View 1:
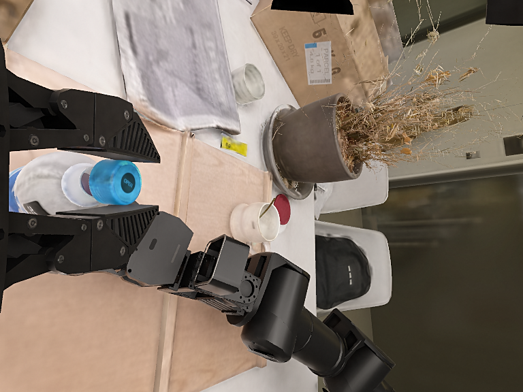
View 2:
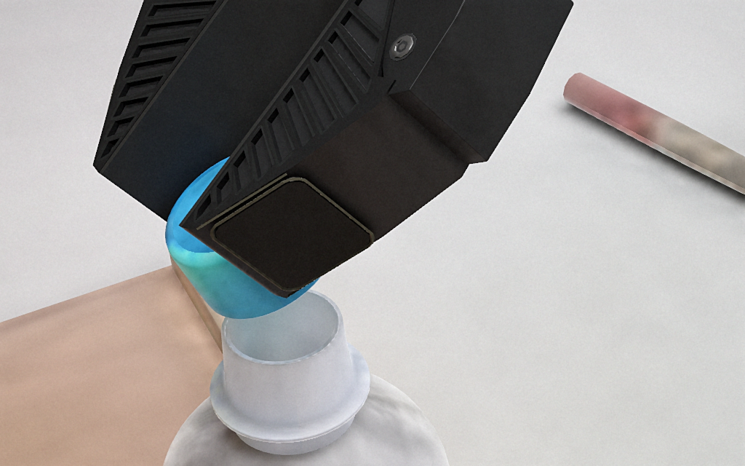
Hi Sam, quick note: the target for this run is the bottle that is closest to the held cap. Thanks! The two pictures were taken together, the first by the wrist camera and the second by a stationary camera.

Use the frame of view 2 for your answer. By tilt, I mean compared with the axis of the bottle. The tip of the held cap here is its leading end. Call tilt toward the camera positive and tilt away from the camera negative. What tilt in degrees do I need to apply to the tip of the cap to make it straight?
+2°
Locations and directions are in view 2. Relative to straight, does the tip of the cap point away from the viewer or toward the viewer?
away
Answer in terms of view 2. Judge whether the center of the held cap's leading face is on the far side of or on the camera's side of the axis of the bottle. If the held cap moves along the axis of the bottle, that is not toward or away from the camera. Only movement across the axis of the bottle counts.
Far side
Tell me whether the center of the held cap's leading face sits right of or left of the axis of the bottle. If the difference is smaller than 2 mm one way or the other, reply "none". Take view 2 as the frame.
none
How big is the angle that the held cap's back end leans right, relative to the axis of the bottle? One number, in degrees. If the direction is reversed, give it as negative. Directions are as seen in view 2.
-23
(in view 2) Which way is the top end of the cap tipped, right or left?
It's tipped left.
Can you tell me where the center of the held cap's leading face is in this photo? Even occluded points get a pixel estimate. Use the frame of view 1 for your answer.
(107, 181)
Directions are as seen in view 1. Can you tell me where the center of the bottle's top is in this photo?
(97, 182)
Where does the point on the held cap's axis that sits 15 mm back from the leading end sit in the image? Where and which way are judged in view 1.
(125, 182)
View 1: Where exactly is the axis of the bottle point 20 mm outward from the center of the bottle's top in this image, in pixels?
(111, 178)
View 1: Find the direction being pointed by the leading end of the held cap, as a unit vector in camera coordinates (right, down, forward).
[-0.97, -0.06, 0.24]
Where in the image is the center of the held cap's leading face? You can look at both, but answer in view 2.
(271, 258)
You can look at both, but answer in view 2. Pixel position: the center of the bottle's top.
(281, 325)
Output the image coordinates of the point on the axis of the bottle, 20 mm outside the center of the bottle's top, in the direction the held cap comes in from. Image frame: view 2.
(271, 248)
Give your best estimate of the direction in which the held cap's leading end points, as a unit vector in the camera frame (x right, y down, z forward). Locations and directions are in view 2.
[0.45, 0.64, 0.62]
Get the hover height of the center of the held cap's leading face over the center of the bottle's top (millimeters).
16 mm
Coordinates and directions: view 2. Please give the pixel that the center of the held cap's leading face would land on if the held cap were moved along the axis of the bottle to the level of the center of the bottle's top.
(280, 319)
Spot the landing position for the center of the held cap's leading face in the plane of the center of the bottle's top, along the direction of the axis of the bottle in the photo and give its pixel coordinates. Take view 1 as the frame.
(96, 184)
